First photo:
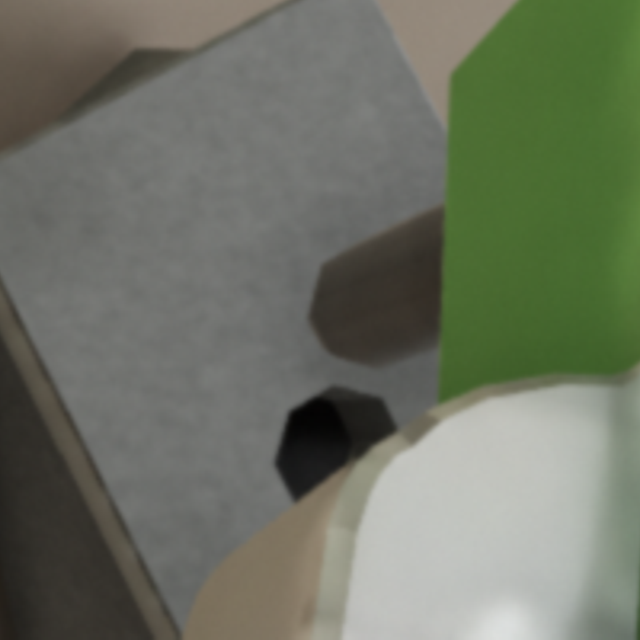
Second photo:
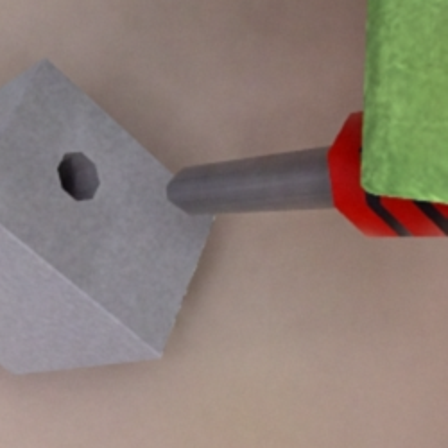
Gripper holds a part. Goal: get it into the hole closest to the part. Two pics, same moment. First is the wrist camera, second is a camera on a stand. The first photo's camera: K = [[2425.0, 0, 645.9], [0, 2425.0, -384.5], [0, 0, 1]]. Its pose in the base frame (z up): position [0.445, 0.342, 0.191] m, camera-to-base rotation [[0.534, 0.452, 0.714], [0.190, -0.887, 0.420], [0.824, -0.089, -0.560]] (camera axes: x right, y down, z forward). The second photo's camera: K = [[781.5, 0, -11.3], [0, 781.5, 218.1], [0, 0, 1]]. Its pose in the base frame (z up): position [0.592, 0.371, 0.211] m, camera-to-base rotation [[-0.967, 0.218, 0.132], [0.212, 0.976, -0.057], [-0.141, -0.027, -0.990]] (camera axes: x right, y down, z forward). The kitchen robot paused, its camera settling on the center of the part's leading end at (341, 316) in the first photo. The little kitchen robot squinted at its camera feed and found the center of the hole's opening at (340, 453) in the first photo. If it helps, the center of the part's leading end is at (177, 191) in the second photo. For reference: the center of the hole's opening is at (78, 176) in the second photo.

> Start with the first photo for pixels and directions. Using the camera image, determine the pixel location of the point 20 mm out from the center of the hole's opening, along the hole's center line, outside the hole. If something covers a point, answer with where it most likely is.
(382, 456)
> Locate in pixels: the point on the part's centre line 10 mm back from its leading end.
(398, 292)
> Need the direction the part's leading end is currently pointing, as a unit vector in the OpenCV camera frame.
[-0.48, 0.39, 0.79]
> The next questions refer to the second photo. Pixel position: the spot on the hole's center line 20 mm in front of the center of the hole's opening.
(151, 143)
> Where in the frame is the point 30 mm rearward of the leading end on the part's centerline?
(308, 178)
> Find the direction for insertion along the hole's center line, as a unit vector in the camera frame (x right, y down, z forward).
[-0.51, 0.23, 0.83]
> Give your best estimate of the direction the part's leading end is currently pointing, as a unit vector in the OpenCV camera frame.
[-0.36, 0.02, 0.93]
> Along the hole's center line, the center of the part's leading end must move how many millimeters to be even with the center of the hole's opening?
18 mm
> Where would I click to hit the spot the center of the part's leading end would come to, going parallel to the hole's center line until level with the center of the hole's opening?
(109, 215)
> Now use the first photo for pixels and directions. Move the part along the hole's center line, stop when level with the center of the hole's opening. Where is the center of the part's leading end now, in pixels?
(307, 325)
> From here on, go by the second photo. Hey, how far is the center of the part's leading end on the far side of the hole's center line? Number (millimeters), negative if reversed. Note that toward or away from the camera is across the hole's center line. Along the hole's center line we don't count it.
+3
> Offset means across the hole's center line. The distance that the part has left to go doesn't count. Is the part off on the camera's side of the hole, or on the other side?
the other side
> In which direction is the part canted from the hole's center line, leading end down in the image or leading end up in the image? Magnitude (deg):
up, 8°
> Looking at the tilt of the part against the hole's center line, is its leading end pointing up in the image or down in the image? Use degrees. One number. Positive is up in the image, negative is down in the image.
+8
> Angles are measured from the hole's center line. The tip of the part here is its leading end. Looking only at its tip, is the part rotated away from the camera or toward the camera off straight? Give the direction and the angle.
Away from the camera, 14°
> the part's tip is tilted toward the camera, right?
no
